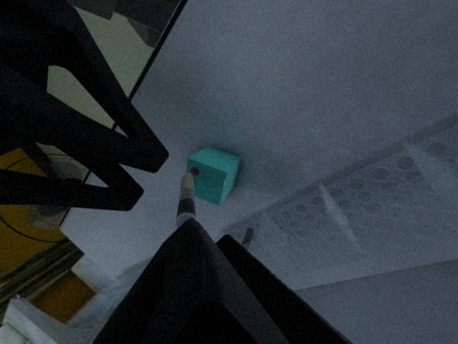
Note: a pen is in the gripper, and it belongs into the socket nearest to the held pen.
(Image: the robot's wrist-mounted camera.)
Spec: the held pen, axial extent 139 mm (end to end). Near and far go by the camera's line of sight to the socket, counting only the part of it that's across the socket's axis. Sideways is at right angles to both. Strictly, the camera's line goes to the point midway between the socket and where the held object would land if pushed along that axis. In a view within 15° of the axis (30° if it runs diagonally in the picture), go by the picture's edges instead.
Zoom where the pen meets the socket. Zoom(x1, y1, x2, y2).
zoom(120, 130, 220, 230)
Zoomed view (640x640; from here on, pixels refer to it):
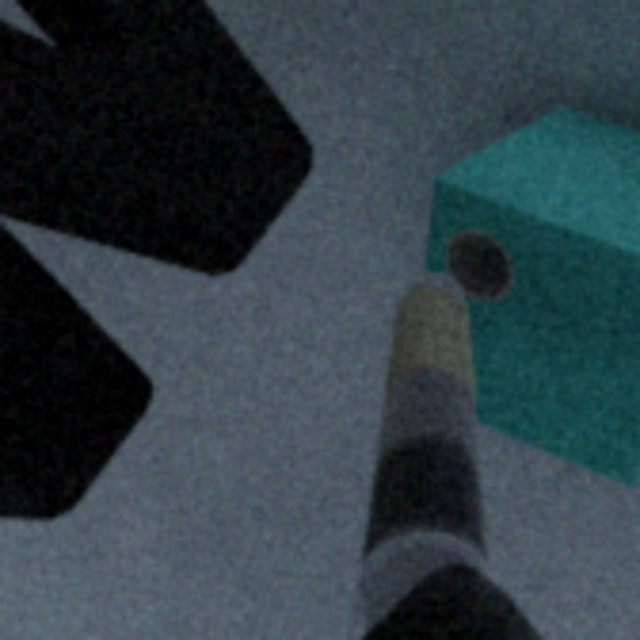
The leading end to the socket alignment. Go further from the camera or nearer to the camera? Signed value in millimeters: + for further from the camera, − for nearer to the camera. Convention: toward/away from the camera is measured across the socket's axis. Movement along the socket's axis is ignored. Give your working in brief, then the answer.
Leading end at [432, 299], socket at [478, 266]
Gap along the axis ≈ 12.0 mm
Pushed straight in, it lands at [475, 268]
Its miss has a component of 3.8 px further from the camera
Scale that way ≈ 5.11 px/mm
Offset = 3.8 / 5.11 = 0.7 mm
Answer: -0.7
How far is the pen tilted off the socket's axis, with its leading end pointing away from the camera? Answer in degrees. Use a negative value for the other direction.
32
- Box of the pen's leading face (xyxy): [400, 269, 464, 329]
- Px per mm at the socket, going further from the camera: 5.1
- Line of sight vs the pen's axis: 16 deg
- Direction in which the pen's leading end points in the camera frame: [-0.22, -0.25, 0.94]
